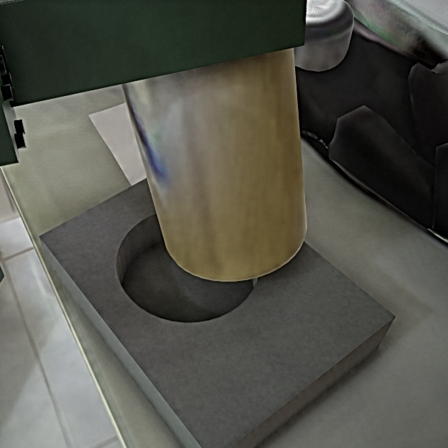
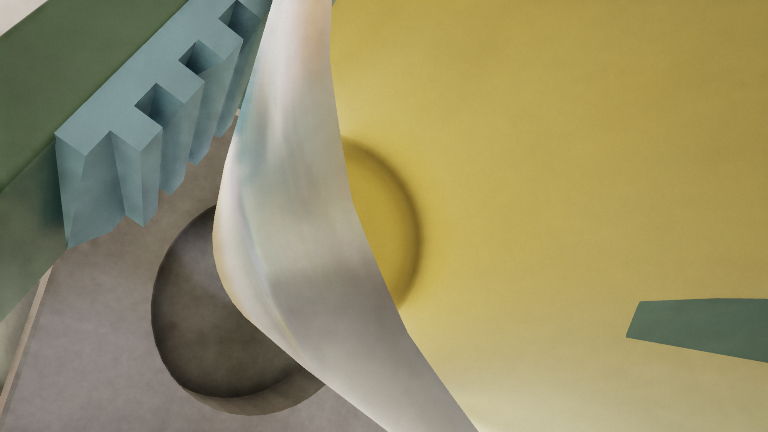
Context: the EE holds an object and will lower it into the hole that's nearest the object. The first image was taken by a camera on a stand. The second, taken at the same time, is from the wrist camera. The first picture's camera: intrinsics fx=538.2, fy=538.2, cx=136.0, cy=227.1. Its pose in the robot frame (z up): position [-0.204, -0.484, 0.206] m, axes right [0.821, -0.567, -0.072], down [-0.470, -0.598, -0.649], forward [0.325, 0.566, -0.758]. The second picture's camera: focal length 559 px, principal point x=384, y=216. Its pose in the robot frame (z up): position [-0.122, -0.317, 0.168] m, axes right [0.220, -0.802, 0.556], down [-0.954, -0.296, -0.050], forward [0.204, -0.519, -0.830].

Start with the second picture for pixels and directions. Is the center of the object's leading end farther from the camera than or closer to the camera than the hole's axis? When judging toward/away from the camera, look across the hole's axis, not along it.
farther
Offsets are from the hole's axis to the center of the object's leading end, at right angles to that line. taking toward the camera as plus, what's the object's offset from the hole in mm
-10 mm
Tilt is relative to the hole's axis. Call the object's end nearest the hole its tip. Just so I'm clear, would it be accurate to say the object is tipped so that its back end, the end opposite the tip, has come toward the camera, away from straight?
Yes
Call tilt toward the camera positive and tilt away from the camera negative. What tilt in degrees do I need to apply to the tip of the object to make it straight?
+15°
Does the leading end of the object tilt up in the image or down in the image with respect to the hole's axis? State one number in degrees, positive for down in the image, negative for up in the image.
1
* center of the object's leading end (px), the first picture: x=234, y=235
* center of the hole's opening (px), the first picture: x=186, y=260
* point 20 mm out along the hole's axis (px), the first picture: x=186, y=229
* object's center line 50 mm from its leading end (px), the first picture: x=217, y=128
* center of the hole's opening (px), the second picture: x=268, y=302
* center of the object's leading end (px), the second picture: x=322, y=238
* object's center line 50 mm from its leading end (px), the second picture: x=383, y=221
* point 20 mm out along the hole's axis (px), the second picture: x=300, y=309
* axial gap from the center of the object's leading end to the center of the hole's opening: 8 mm
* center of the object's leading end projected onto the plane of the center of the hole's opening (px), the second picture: x=308, y=239
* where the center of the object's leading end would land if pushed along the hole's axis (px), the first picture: x=233, y=247
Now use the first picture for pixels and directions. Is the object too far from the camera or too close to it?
Too far from the camera, by 8 mm.
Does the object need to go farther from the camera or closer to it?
Closer to the camera, by 8 mm.
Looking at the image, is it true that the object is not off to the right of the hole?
No
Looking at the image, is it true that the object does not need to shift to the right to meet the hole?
Yes
